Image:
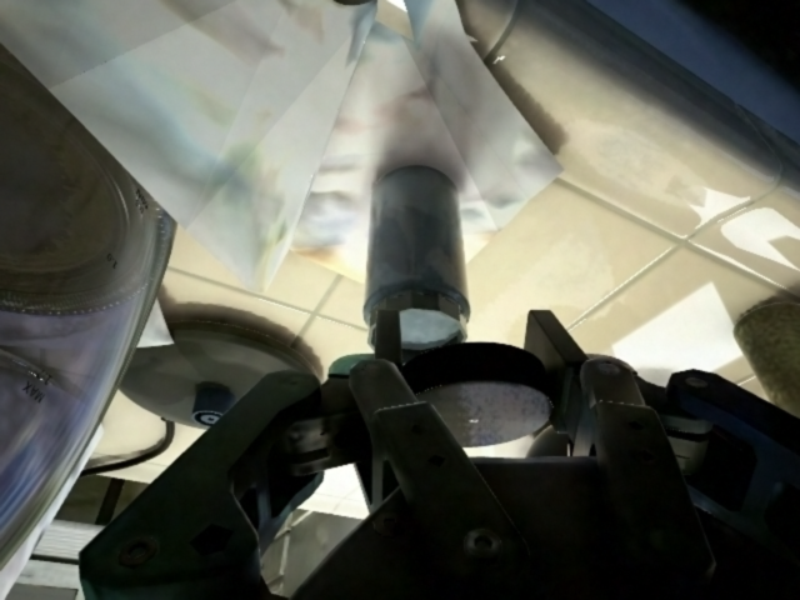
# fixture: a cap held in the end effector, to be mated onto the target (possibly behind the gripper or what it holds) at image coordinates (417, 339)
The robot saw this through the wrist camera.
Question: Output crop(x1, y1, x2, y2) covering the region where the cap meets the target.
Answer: crop(220, 70, 640, 490)
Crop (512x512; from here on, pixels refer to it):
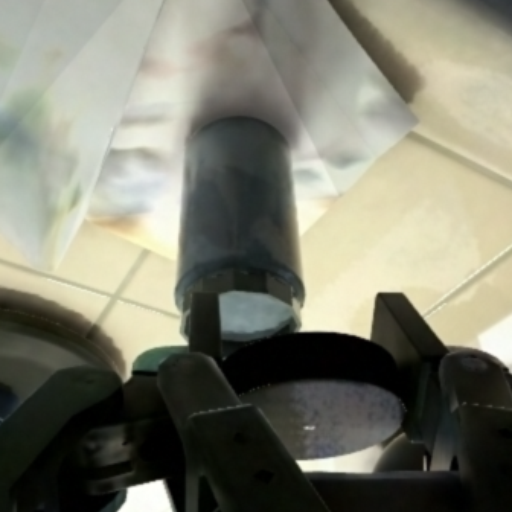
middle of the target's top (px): x=240, y=328
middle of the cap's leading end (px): x=304, y=378
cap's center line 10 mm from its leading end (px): x=308, y=417
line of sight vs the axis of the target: 55 degrees
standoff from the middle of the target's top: 35.0 mm
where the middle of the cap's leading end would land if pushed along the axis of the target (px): x=294, y=269
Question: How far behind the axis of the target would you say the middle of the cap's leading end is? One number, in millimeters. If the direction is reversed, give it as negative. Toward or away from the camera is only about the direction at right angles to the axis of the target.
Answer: -27.3
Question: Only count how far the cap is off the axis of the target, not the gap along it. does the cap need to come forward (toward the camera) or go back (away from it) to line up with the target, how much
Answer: back, 27.3 mm
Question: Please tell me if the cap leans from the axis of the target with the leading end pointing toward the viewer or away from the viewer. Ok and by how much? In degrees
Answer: 3 degrees toward
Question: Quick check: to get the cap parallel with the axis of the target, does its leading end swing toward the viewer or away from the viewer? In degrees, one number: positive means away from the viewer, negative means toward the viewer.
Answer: 3
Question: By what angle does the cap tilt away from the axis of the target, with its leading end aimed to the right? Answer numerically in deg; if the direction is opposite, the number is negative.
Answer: -1
